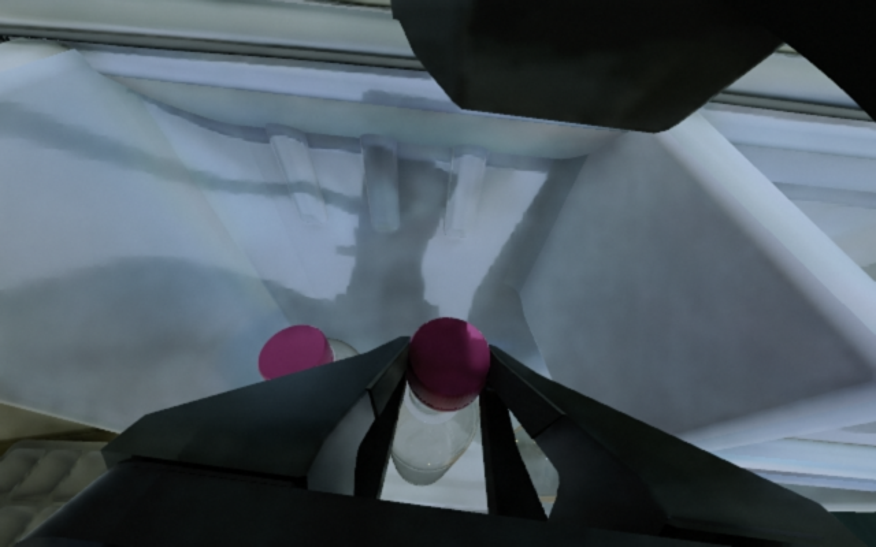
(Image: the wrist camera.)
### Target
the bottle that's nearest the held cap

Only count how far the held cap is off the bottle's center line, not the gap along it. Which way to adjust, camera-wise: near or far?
Far.
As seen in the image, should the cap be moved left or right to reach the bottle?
Left
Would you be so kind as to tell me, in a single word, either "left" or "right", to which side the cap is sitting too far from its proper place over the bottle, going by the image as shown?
right
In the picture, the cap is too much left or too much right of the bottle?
Too much right
